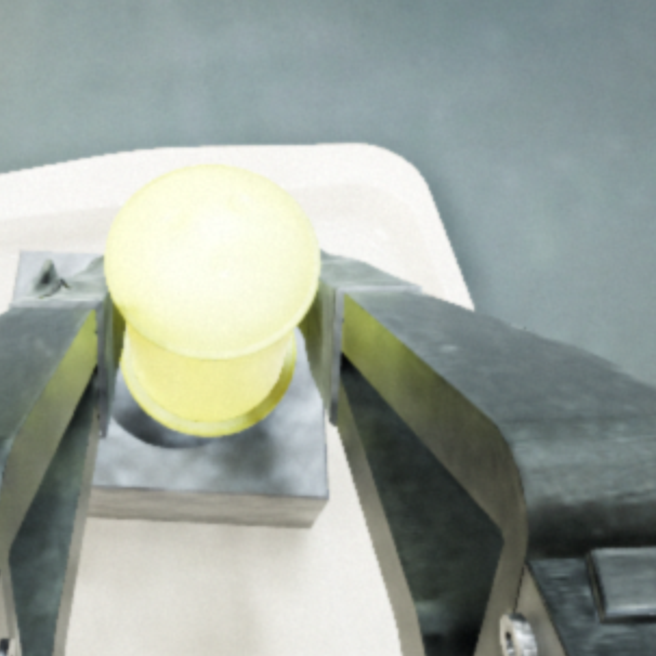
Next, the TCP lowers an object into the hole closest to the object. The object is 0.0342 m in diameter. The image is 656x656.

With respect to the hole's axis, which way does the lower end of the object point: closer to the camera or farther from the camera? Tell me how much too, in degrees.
2° farther

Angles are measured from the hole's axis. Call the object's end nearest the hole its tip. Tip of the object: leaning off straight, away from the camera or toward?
Away

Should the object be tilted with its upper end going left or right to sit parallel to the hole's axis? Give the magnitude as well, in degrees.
1° right
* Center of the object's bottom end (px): (207, 348)
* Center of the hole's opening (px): (178, 364)
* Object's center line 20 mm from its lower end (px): (209, 308)
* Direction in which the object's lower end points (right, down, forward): [0.00, 0.53, 0.85]
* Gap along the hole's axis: 14 mm
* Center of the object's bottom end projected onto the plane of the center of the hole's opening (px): (204, 374)
